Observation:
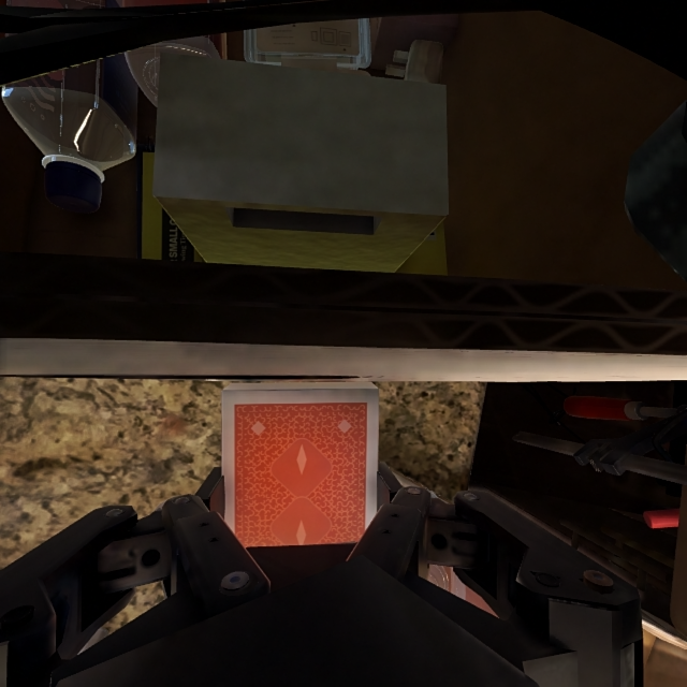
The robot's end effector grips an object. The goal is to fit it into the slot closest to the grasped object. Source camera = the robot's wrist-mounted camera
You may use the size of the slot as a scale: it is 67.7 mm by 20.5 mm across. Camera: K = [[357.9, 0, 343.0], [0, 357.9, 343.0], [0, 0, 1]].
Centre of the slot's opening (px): (305, 222)
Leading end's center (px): (302, 385)
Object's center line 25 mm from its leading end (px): (302, 441)
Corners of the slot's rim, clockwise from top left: (224, 206), (383, 216), (373, 235), (232, 226)
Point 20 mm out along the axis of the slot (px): (304, 264)
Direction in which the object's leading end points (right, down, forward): [0.01, -1.00, -0.06]
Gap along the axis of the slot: 0.0741 m
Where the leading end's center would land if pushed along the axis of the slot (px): (305, 223)
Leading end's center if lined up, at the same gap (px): (302, 385)
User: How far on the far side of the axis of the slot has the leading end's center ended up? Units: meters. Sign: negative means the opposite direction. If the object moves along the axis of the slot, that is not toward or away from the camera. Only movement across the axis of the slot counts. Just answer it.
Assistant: 0.0016
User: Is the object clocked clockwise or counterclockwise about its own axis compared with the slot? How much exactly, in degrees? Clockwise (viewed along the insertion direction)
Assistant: 1 degree counterclockwise
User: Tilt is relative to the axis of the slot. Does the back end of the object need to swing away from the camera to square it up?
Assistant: No
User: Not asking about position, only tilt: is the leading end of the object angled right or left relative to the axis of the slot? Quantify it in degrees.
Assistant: 1 degree left
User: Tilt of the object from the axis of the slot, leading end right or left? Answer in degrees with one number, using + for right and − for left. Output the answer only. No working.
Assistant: -1
